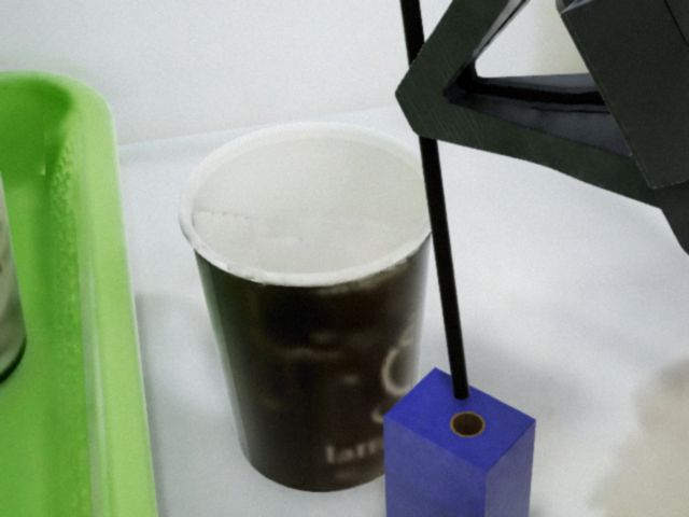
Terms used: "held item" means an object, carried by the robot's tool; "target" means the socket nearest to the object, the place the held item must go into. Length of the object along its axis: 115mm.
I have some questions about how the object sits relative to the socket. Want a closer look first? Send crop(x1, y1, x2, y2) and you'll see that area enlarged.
crop(370, 300, 530, 460)
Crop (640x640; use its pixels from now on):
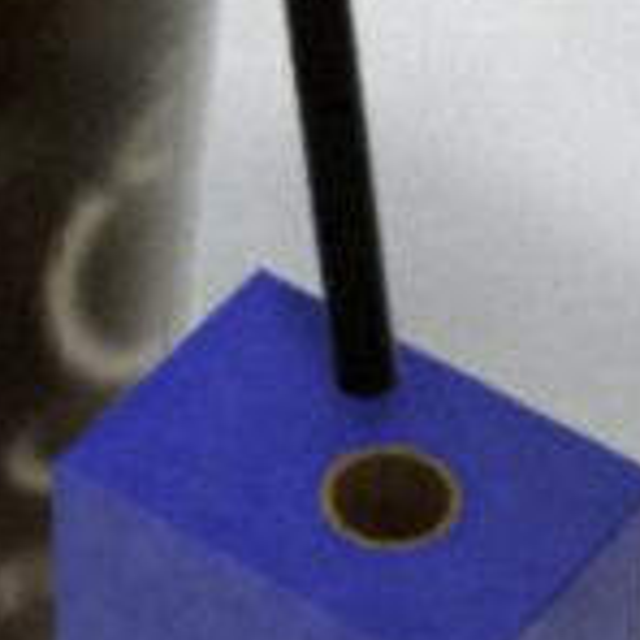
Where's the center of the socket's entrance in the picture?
(390,497)
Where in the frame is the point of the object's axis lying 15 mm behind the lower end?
(343,195)
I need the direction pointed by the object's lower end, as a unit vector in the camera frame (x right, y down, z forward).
[0.15, 0.82, 0.55]
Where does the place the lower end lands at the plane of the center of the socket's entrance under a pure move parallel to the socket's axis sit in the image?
(366,403)
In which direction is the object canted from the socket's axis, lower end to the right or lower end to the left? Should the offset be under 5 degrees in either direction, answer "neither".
Right
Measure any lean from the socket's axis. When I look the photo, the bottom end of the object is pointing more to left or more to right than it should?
right
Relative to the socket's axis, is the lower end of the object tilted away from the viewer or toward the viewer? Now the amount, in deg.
5 degrees toward
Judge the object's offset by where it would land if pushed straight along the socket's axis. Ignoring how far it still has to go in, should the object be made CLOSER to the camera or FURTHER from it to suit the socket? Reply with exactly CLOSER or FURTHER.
CLOSER
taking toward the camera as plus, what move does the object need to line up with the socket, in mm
+8.2 mm
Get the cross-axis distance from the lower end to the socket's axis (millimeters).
8.4
